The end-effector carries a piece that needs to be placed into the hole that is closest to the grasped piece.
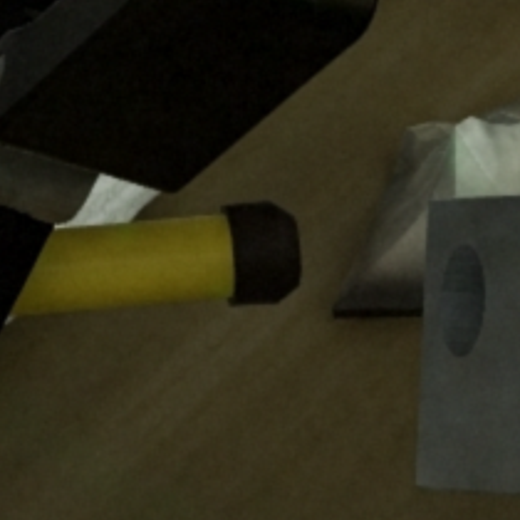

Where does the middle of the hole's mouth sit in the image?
(462, 300)
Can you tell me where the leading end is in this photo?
(294, 250)
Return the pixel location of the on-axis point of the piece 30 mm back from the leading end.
(70, 269)
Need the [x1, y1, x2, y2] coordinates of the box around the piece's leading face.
[286, 206, 302, 294]
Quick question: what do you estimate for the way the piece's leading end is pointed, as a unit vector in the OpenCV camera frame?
[0.98, -0.08, 0.19]
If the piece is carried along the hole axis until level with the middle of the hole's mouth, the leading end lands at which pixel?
(452, 258)
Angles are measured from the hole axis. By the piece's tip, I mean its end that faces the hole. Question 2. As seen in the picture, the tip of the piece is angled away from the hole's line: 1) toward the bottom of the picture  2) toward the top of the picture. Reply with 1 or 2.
2
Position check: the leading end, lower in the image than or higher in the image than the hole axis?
higher
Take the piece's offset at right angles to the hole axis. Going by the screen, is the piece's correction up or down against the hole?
The correction is down on the screen.
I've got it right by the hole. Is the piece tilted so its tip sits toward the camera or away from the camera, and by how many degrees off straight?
Tip toward the camera, 13°
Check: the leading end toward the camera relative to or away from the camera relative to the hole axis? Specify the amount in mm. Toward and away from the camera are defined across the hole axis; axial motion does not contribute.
away, 4 mm
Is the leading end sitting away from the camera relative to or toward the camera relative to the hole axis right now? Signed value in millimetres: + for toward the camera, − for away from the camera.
-4
